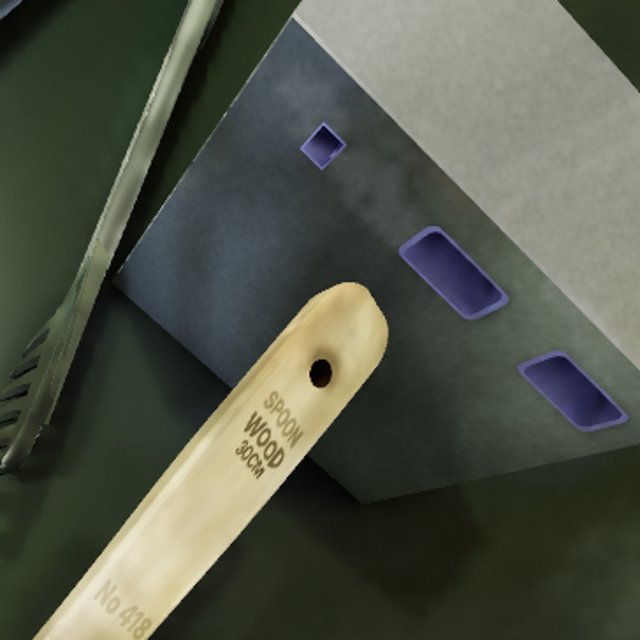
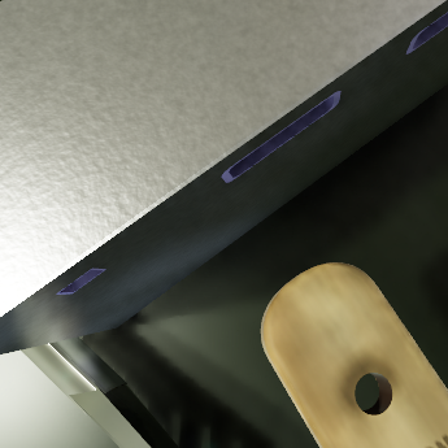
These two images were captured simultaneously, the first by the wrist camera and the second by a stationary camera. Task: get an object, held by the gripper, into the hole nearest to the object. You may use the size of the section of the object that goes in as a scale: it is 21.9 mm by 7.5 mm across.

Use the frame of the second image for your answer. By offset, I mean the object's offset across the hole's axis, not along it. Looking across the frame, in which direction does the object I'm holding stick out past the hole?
To the left.
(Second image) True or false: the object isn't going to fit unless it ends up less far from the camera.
False
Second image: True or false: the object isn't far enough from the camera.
True
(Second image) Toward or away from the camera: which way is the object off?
Toward the camera
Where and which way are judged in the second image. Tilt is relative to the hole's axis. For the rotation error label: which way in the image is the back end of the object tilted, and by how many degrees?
Left, 3°
